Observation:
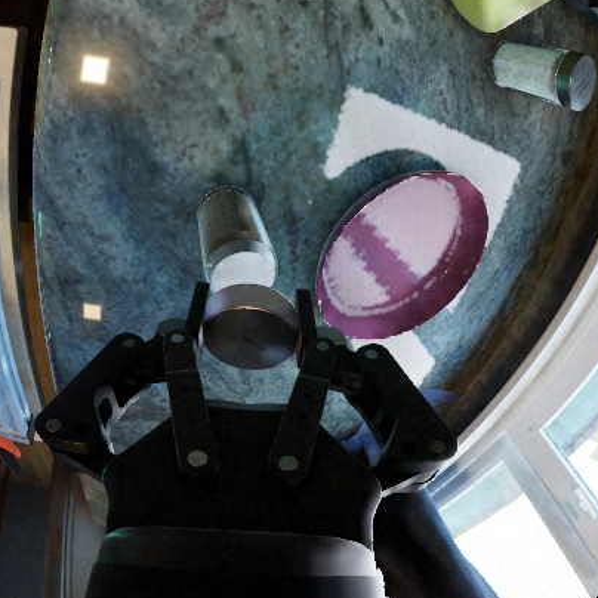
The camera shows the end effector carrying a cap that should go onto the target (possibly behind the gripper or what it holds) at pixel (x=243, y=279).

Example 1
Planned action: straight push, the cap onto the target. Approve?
Not yet. Tilt the cap's back end 15° right and 4° away from the camera, pivoting on its leading end. Move the cap 2 mm right and 6 mm away from the camera. Then guide it straight on.
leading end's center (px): [250, 318]
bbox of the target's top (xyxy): [208, 250, 278, 305]
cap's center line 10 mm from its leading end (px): [248, 333]
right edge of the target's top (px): [278, 270]
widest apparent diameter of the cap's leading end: 94 px
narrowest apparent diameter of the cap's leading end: 65 px
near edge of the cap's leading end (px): [241, 282]
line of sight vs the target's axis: 40°
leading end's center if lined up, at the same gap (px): [256, 326]
